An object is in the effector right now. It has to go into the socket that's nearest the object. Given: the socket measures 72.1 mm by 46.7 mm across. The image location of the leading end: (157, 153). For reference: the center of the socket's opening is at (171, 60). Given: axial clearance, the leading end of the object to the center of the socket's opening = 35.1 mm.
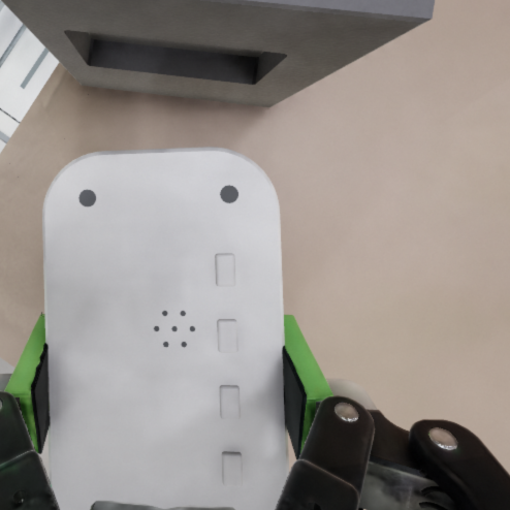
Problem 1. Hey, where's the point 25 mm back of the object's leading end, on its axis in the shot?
(159, 222)
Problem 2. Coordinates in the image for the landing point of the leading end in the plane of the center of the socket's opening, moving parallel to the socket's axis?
(170, 57)
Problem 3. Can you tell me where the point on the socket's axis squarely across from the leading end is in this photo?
(158, 154)
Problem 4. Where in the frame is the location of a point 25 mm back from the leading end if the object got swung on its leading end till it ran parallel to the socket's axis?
(148, 221)
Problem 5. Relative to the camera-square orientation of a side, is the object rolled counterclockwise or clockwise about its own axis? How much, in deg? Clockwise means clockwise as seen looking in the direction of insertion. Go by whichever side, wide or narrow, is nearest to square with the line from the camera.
1.0° counterclockwise
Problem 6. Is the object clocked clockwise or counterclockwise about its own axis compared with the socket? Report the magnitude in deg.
0.9° counterclockwise
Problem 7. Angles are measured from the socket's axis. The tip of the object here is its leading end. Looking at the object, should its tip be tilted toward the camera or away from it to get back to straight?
toward
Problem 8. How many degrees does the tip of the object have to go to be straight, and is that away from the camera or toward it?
2.6°, toward the camera
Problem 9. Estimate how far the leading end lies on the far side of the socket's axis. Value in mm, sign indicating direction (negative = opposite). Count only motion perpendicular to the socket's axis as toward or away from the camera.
-4.1
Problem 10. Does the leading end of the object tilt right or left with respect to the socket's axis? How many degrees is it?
9.4° left
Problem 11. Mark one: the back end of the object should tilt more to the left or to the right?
left
